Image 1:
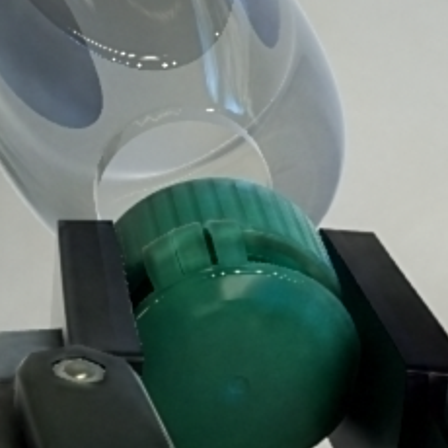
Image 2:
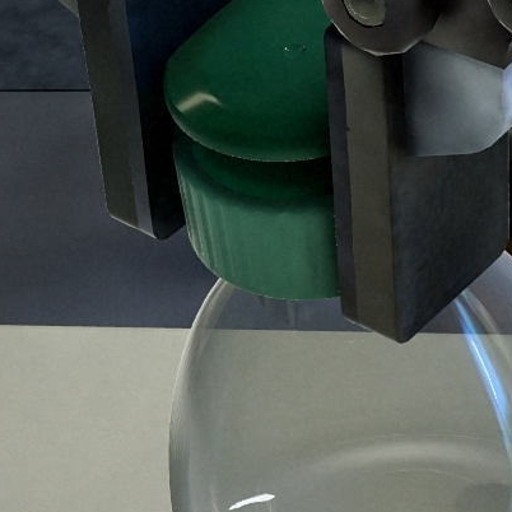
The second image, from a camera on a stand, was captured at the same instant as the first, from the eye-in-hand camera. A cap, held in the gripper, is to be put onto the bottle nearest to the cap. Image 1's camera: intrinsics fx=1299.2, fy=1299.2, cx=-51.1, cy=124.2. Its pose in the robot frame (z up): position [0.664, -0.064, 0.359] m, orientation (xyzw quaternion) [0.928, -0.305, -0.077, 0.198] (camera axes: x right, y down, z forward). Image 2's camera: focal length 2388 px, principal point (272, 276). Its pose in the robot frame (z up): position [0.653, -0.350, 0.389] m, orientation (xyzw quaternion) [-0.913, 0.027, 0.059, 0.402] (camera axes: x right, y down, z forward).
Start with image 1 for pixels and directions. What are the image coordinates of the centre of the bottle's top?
(179, 185)
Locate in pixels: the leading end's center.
(207, 280)
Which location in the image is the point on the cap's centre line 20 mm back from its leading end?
(235, 374)
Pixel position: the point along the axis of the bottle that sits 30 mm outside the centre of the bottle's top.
(216, 306)
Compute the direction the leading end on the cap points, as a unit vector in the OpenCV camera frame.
[0.02, -0.42, 0.91]
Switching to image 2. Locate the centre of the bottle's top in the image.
(350, 266)
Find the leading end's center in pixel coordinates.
(320, 208)
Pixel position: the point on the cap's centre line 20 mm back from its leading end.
(297, 66)
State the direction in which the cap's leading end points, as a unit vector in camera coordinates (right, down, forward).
[0.14, 0.73, 0.67]
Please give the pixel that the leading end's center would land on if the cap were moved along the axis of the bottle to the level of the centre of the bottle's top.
(335, 303)
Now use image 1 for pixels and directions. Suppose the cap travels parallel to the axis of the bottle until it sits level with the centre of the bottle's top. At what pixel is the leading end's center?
(191, 225)
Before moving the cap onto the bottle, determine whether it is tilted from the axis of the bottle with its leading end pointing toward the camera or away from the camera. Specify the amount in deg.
Toward, 0.5°
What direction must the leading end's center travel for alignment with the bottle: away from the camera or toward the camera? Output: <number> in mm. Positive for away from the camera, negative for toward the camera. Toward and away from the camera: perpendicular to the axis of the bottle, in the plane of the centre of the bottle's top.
-6
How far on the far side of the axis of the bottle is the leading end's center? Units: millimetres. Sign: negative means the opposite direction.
6
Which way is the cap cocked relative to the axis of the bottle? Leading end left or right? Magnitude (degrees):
Right, 0.3°
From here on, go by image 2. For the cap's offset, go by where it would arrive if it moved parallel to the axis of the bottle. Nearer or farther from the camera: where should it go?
farther
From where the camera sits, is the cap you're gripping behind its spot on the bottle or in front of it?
In front
